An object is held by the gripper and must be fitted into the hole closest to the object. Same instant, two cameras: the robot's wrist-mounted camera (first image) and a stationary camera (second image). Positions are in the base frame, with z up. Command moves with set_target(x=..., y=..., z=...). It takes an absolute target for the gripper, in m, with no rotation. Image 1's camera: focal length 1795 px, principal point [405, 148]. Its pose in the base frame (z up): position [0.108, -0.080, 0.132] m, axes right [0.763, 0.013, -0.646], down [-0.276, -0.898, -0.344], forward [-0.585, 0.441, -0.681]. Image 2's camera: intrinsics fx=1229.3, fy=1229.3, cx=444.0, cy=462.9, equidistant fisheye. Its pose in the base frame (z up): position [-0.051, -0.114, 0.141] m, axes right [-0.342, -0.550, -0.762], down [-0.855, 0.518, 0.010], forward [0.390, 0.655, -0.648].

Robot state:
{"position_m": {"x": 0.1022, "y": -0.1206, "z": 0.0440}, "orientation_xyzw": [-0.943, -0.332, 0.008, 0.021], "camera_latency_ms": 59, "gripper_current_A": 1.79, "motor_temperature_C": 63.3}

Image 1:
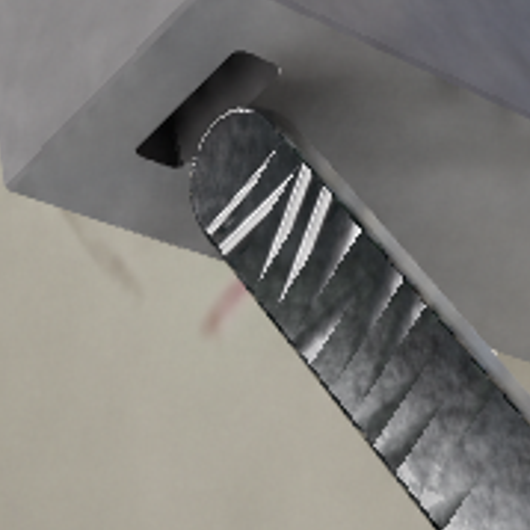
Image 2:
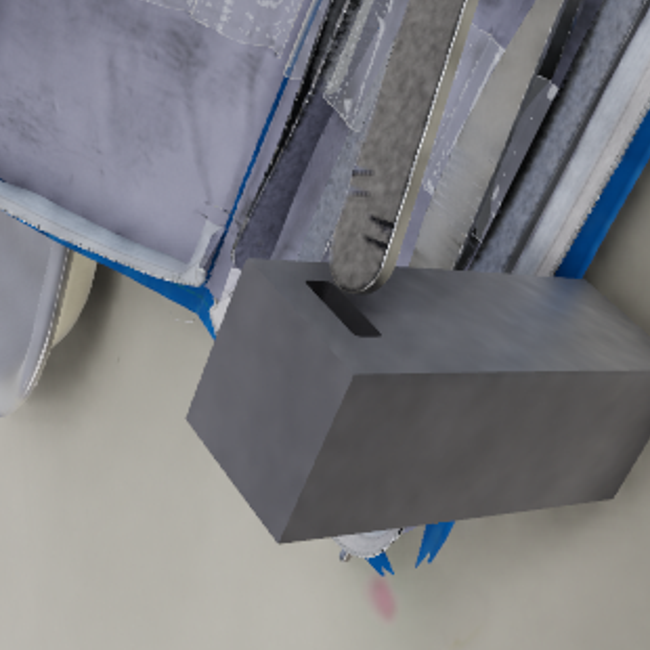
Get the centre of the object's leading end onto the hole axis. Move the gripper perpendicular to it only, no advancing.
set_target(x=0.1023, y=-0.1206, z=0.0440)
